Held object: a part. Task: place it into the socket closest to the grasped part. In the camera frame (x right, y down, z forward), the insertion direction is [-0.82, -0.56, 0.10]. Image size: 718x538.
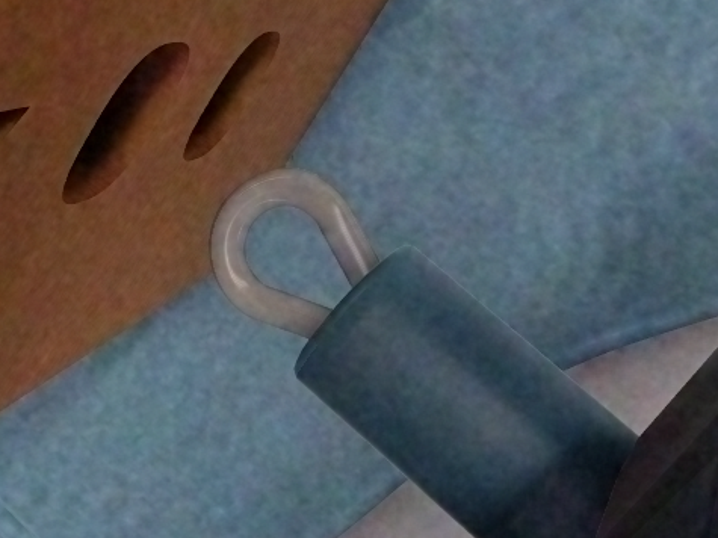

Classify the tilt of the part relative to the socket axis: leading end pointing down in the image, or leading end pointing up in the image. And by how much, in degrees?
up, 6°

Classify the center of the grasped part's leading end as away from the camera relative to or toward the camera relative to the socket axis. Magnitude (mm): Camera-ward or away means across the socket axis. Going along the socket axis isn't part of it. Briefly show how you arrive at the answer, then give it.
Leading end at (226, 197), socket at (128, 123)
Gap along the axis ≈ 10.7 mm
Pushed straight in, it lands at (117, 122)
Its miss has a component of 9.2 px toward the camera
Scale that way ≈ 3.22 px/mm
Offset = 9.2 / 3.22 = 2.9 mm
Final answer: toward, 2.9 mm
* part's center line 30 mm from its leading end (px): (516, 447)
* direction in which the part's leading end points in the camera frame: [-0.75, -0.65, 0.09]
